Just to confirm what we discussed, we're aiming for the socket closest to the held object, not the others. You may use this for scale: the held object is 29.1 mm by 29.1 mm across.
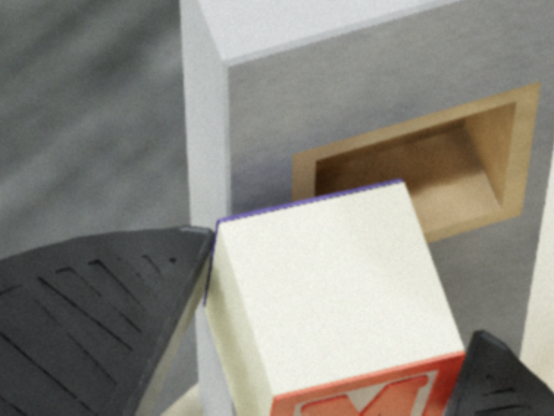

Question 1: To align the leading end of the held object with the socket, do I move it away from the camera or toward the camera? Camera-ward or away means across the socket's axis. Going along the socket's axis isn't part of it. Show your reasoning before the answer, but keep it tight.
Leading end at (300, 242), socket at (412, 186)
Gap along the axis ≈ 6.8 mm
Pushed straight in, it lands at (286, 206)
Its miss has a component of 30.4 px toward the camera
Scale that way ≈ 3.04 px/mm
Offset = 30.4 / 3.04 = 10.0 mm
Answer: Away
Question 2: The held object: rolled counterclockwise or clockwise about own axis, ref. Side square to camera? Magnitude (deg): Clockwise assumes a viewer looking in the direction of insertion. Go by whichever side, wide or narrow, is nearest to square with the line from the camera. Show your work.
Across its leading end, its midline runs from (209, 263) to (390, 222)
Square to the camera, that would run from (210, 273) to (391, 212)
So it's rolled about 14° clockwise
Answer: Clockwise, 14 degrees
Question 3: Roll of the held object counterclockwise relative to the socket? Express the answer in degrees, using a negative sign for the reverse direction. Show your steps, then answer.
Across its leading end, its midline runs from (209, 263) to (390, 222)
Matched to the socket, that would run from (209, 266) to (391, 218)
So it's rolled about 4° clockwise
Answer: -4
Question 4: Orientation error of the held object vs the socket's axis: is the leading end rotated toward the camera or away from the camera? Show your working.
If it were straight, the held object would be seen about 62° from end-on
It's seen about 65° from end-on
Its tail end leans 65 - 62 = 3° away from the camera, so its leading end points toward the camera
Answer: Toward
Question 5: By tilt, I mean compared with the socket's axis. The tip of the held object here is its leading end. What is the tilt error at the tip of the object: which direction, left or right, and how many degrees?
Right, 3°
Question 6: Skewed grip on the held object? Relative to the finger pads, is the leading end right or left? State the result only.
Left
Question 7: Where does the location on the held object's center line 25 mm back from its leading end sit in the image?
(349, 387)
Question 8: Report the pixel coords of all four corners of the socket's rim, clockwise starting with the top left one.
(315, 160), (516, 101), (501, 209), (312, 267)
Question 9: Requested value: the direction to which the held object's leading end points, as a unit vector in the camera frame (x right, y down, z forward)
[-0.31, -0.83, 0.46]
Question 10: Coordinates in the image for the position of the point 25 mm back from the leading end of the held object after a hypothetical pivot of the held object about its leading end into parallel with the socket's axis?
(356, 380)
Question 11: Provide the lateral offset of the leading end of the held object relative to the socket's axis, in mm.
21.8 mm
